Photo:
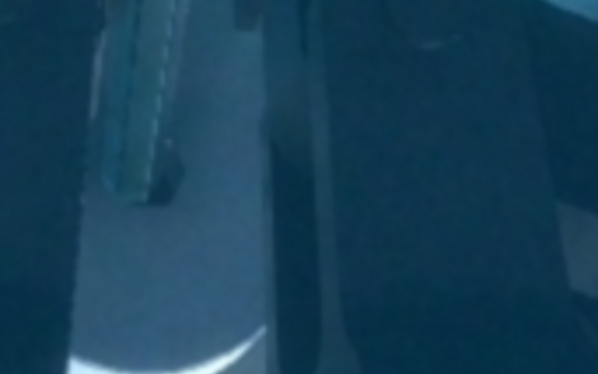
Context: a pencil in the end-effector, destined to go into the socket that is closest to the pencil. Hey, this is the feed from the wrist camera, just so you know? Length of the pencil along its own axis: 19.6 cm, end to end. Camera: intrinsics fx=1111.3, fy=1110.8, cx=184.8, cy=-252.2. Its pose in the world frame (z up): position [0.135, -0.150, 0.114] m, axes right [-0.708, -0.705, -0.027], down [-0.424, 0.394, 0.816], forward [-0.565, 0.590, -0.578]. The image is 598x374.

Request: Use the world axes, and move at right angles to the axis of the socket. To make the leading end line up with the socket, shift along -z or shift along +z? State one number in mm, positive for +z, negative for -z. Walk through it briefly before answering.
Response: Move right ≈ 2.7 mm, along [-0.77, -0.64, -0.03]
Move down in the image ≈ -1.5 mm, along [-0.02, -0.02, 1.00]
z: 2.7 × -0.03 + -1.5 × 1.0 = -1.6 mm
Answer: -1.6
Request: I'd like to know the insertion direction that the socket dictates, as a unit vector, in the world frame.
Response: [-0.64, 0.77, 0.00]
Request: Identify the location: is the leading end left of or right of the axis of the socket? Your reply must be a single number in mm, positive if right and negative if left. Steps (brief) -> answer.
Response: Leading end at [131, 177], socket at [149, 170]
Gap along the axis ≈ 2.2 mm
Pushed straight in, it lands at [130, 181]
Its miss has a component of 18.5 px left
Scale that way ≈ 6.89 px/mm
Offset = 18.5 / 6.89 = 2.7 mm
Answer: -2.7
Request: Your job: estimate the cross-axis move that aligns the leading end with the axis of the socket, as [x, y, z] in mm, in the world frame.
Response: [-2.0, -1.7, -1.6]
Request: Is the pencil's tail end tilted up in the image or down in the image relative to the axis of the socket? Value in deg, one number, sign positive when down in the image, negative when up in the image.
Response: -15
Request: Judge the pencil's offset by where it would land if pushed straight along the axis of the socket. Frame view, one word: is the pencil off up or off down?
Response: down
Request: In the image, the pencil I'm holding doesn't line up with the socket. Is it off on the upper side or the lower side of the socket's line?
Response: lower
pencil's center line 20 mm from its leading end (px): [141, 99]
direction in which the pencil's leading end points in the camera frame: [-0.10, 0.76, 0.64]
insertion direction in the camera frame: [-0.09, 0.57, 0.81]
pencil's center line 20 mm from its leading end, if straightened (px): [139, 137]
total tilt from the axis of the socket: 15°
